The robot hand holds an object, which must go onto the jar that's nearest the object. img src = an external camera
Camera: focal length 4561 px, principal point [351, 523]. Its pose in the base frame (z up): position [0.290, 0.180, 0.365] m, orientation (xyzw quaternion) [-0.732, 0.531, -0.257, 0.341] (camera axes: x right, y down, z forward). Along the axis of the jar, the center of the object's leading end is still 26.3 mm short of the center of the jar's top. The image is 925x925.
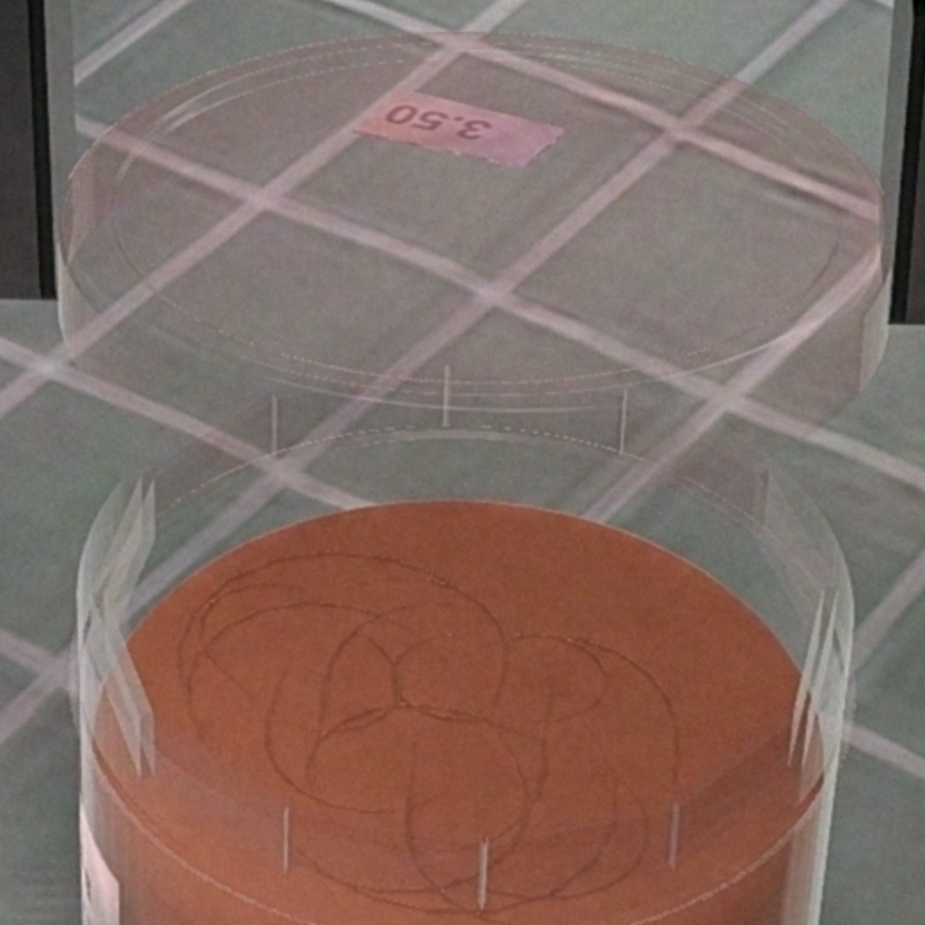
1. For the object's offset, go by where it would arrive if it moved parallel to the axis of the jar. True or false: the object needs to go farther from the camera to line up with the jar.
False
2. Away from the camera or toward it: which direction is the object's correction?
Toward the camera.
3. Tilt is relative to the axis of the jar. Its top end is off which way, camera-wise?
Away from the camera.
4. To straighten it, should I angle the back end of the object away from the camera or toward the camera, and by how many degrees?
Toward the camera, 8 degrees
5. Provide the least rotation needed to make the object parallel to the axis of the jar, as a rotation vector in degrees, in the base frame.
[3, -8, 0]
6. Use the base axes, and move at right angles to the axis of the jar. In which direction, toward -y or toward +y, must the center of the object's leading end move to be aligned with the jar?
-y
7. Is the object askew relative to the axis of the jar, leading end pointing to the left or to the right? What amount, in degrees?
Right, 1°
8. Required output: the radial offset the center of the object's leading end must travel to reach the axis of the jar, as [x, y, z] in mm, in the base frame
[-13.0, -4.0, 0.0]
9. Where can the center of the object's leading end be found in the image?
[473, 299]
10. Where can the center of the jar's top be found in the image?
[466, 588]
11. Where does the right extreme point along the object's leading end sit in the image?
[888, 309]
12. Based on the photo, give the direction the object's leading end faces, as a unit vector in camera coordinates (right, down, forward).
[-0.01, 0.86, 0.52]
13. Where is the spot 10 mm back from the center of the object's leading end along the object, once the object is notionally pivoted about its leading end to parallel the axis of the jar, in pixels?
[476, 217]
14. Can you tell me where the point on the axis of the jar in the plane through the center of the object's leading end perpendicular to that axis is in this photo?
[474, 382]
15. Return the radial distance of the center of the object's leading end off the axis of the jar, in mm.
13.6 mm
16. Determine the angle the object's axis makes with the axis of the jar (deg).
8°
